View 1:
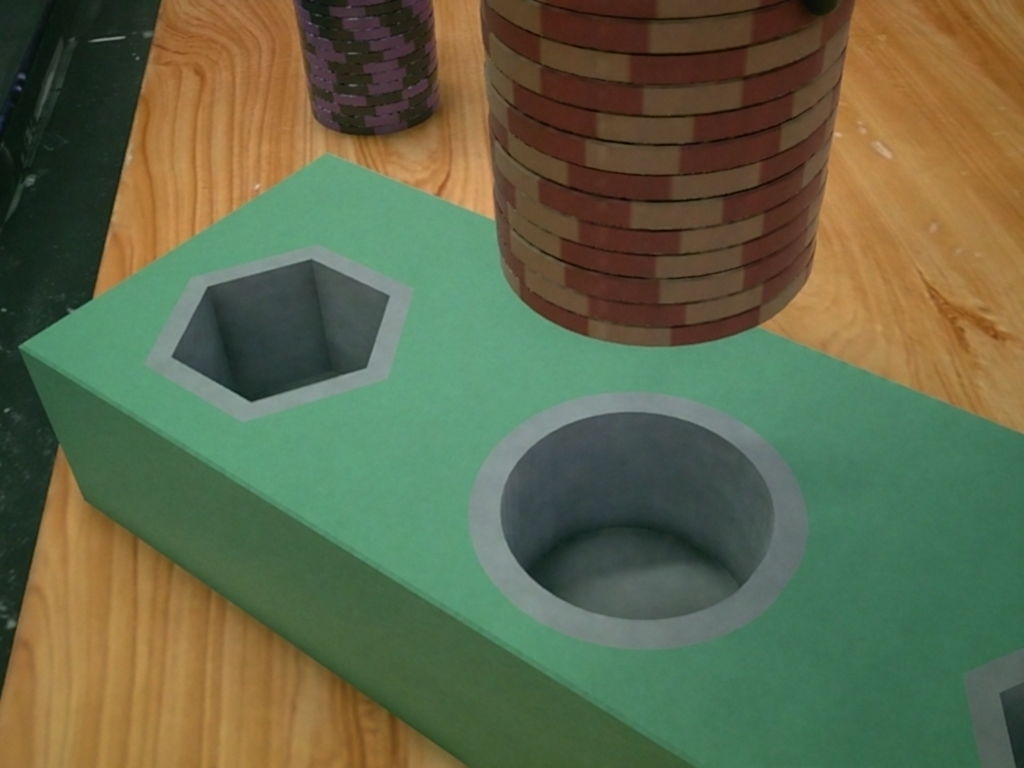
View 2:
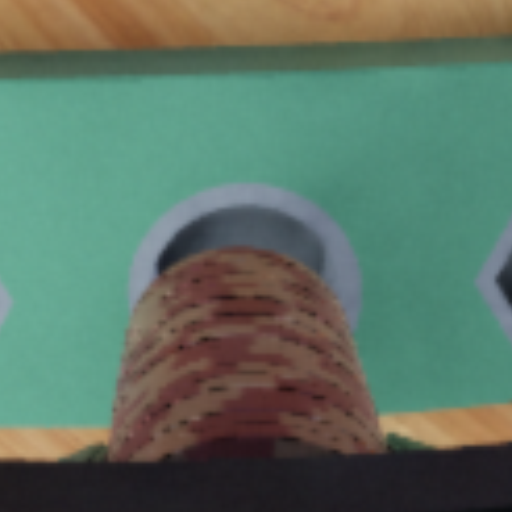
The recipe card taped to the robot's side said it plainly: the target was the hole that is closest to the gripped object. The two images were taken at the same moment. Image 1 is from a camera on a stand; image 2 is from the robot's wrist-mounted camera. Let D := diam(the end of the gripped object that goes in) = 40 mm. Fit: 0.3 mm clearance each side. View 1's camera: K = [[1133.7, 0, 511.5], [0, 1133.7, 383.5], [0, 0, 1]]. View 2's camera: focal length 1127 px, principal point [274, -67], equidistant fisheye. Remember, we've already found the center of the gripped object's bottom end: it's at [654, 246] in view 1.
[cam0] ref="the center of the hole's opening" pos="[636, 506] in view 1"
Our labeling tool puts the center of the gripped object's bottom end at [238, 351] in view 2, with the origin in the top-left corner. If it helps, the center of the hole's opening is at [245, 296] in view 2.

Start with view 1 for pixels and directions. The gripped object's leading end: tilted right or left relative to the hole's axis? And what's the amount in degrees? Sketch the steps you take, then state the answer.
Leading end at [654, 246]
30 mm back along its center line: [661, 22]
If it were straight, that would be at [668, 20]
The difference has a component of 6.6 px left
At about 9.25 px/mm, that's 6.6 / 9.25 = 0.7 mm
Its rear end leans asin(0.7 / 30) = 1° that way, so its leading end points right
Answer: Right, 1 deg
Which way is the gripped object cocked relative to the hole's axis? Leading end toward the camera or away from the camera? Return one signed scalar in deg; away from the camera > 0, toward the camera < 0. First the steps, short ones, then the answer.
Leading end at [654, 246]
30 mm back along its center line: [661, 22]
If it were straight, that would be at [668, 20]
The difference has a component of 1.8 px toward the camera
At about 4.05 px/mm, that's 1.8 / 4.05 = 0.4 mm
Its rear end leans asin(0.4 / 30) = 1° that way, so its leading end points away from the camera
Answer: 1
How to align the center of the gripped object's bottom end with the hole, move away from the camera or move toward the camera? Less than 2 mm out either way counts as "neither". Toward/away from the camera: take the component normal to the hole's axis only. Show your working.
View 1: leading end at [654, 246], hole at [636, 506]
View 2: leading end at [238, 351], hole at [245, 296]
Let g be the gap along the axis, d the offset away from view 1's camera, and s the offset to the right in view 1
s ≈ 0.2 mm
In view 1 it looks 33.0 mm out along the axis: 0.66 g + 0.75 d = 33.0
In view 2 it looks 9.5 mm out along the axis: 0.35 g - 0.85 d - 0.39 s = 9.5
Solving: g = 42.8 mm, d = 6.3 mm
Answer: Toward
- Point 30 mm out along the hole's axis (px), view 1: [645, 353]
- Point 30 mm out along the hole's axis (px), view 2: [252, 351]
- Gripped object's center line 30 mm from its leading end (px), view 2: [243, 433]
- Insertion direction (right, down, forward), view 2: [-0.07, -0.04, 1.00]
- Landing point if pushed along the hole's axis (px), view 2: [230, 271]
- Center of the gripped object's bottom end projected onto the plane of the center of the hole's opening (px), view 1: [639, 474]
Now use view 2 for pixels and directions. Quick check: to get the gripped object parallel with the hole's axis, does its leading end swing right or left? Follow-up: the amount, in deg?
Left, 1 deg
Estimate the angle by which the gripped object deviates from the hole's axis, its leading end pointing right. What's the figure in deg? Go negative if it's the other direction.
1
